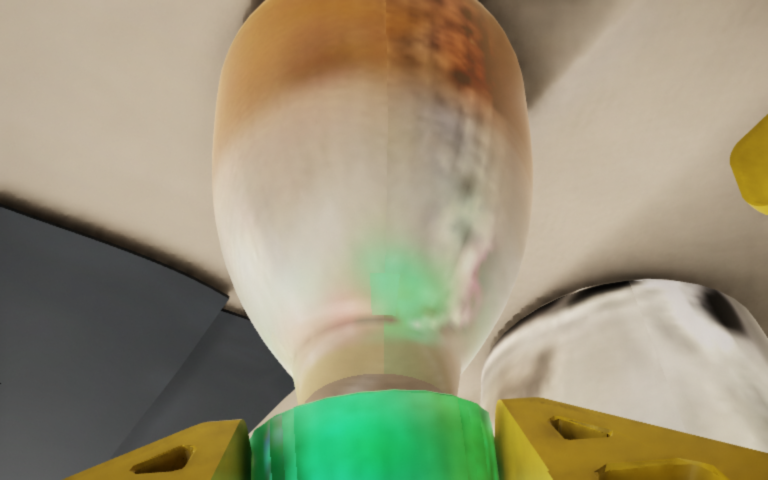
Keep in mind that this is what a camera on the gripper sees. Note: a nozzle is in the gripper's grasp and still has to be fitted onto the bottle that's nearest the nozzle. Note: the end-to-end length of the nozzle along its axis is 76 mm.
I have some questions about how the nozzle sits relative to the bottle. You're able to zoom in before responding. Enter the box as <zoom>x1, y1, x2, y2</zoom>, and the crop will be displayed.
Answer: <zoom>150, 80, 550, 480</zoom>
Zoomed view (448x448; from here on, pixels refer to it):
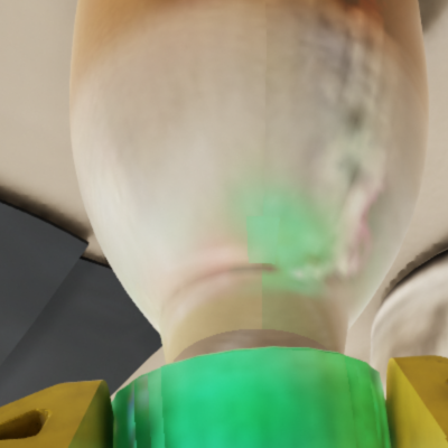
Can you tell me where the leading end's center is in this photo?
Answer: (247, 393)
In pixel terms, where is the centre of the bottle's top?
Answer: (254, 378)
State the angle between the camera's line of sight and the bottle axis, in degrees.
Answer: 59
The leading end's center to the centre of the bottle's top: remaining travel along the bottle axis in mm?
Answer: 10.9 mm
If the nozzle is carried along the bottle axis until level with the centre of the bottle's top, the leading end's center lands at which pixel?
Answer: (246, 317)
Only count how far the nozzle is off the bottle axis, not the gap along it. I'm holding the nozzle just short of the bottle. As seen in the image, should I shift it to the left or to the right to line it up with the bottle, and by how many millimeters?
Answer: To the right, 1.0 mm
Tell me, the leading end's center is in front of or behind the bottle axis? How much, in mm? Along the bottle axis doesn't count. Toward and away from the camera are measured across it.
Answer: 14.6 mm in front
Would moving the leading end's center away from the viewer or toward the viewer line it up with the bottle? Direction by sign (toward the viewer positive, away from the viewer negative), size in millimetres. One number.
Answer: -14.6
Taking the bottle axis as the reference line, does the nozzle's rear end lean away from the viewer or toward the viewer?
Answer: away
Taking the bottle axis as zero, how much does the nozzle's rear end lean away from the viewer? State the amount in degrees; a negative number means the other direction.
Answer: 13
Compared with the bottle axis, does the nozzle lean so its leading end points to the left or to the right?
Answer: left
